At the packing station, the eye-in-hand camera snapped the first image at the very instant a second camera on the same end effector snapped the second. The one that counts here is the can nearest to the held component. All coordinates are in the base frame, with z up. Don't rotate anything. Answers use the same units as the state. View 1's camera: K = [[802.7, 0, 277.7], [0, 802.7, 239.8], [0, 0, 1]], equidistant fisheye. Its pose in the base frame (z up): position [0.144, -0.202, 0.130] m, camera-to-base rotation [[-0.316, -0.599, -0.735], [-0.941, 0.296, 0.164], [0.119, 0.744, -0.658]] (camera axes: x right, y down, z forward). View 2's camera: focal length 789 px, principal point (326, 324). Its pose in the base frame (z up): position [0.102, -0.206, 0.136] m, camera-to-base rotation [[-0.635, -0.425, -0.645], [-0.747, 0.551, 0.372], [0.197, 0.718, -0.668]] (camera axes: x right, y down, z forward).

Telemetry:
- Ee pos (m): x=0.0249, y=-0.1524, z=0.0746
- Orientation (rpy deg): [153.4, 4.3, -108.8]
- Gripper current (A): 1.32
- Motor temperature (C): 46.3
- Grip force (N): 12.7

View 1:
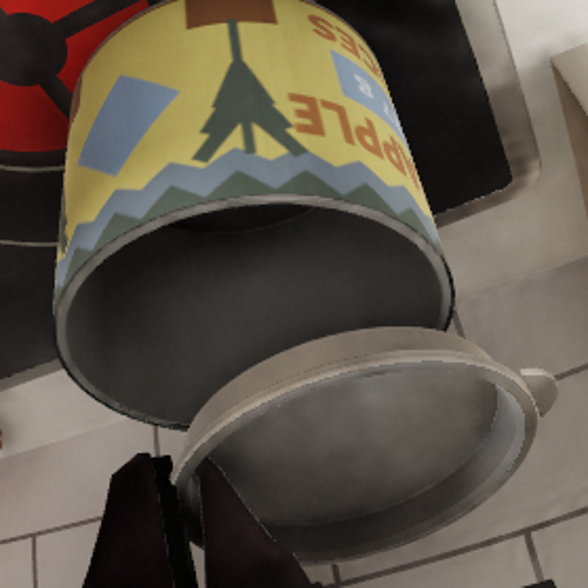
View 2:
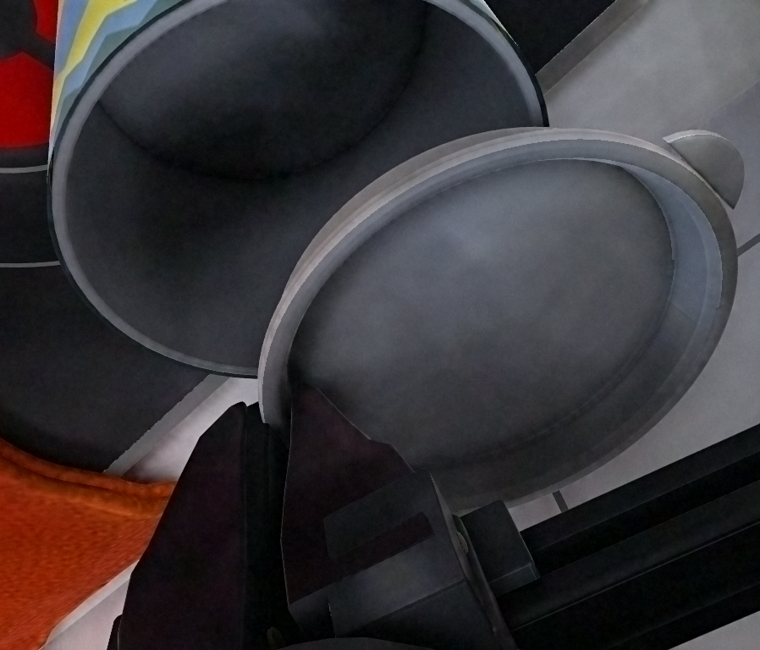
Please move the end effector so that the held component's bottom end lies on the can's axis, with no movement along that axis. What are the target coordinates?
x=0.0519, y=-0.1461, z=0.0746
